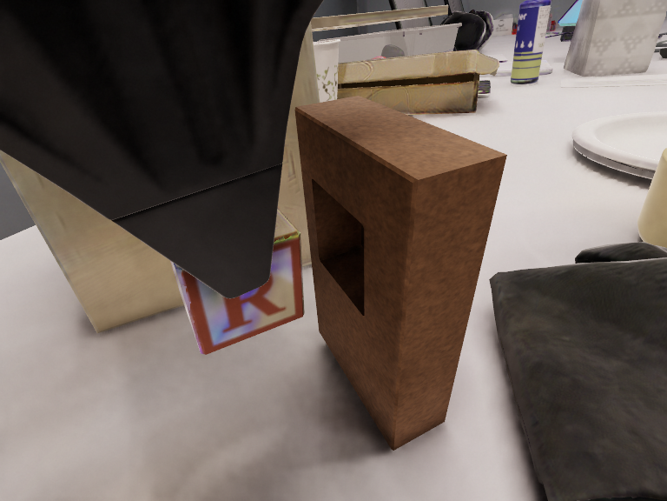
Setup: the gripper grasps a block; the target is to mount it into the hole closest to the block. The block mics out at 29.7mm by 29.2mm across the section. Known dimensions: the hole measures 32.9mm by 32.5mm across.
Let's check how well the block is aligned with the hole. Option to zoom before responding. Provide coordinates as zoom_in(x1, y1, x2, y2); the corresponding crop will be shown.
zoom_in(150, 110, 440, 400)
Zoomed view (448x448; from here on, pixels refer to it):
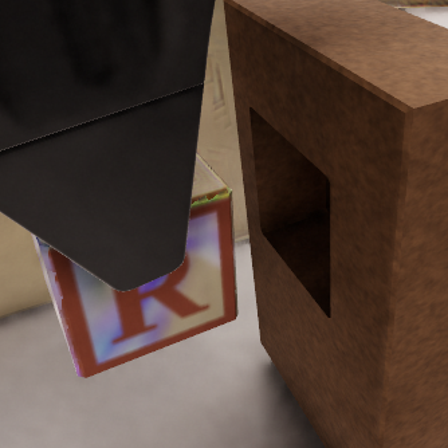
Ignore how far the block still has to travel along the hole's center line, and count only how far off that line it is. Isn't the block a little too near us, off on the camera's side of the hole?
No
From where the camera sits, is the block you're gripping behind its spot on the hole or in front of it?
Behind
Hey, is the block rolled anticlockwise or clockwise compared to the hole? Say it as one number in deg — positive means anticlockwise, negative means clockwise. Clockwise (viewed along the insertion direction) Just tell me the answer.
0
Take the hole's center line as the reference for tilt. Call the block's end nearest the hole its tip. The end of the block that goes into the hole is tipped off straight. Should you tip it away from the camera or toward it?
toward
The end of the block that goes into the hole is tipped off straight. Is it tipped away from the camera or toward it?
away
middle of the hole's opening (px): (288, 210)
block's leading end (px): (204, 217)
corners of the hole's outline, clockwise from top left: (249, 105), (330, 179), (330, 320), (260, 231)
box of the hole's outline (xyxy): [249, 105, 330, 320]
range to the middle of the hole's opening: 11.3 cm
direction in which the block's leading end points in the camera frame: [0.87, -0.27, 0.41]
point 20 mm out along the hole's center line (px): (193, 241)
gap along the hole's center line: 16.2 mm
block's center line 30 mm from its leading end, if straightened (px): (43, 268)
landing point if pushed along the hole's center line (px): (279, 194)
